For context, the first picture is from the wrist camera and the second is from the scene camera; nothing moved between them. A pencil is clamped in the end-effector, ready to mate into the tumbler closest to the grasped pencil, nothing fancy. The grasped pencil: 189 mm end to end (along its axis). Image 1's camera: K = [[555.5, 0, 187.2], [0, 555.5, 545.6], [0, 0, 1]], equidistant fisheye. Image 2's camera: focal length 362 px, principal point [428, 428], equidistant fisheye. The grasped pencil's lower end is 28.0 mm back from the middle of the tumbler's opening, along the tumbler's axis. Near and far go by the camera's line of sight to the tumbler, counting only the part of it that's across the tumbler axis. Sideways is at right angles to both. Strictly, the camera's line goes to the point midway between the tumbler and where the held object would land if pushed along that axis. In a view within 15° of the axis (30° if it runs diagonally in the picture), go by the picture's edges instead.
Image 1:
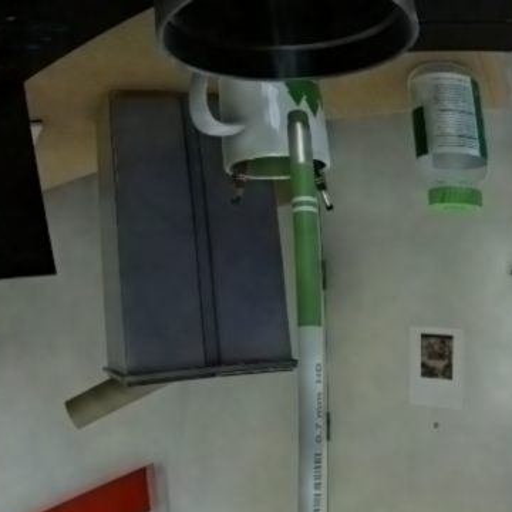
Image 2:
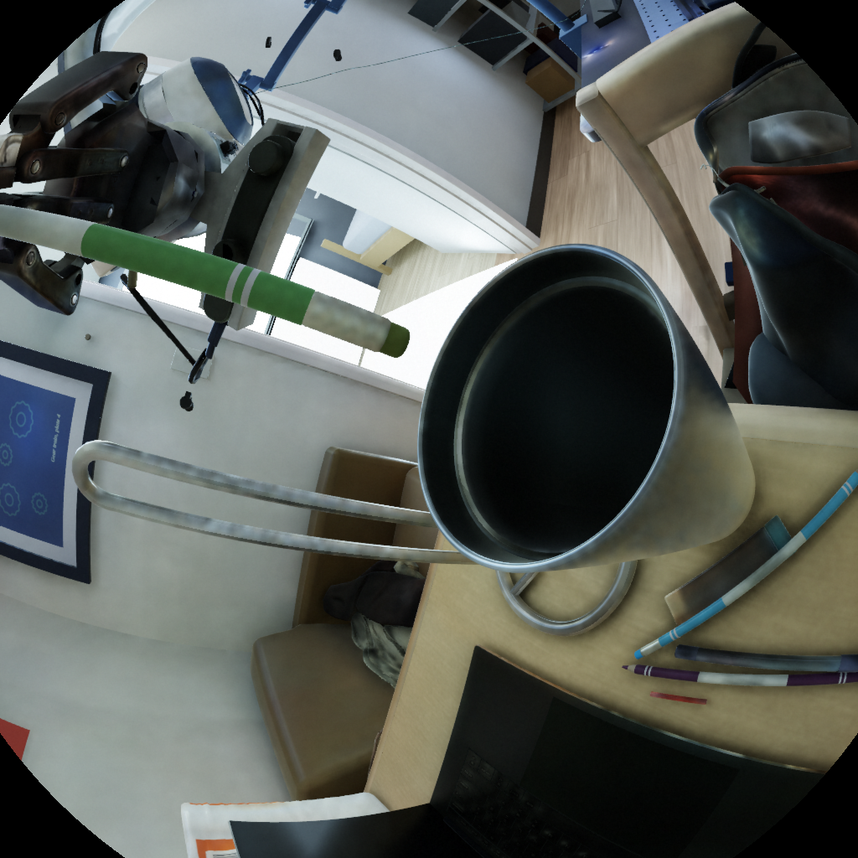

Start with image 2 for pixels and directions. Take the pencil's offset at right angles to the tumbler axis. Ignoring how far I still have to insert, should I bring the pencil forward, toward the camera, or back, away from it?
I should bring it forward.

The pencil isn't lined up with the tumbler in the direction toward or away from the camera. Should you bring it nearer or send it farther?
Nearer

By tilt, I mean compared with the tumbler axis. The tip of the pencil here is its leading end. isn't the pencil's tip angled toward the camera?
yes
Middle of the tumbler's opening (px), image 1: [288, 37]
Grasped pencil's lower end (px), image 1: [297, 112]
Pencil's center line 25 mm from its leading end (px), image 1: [303, 184]
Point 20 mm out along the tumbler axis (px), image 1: [294, 91]
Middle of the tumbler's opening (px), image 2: [512, 391]
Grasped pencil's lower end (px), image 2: [405, 345]
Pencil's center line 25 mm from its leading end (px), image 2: [279, 297]
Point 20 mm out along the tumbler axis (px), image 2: [442, 361]
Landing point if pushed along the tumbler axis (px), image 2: [508, 389]
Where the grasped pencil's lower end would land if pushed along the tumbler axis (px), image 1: [288, 35]
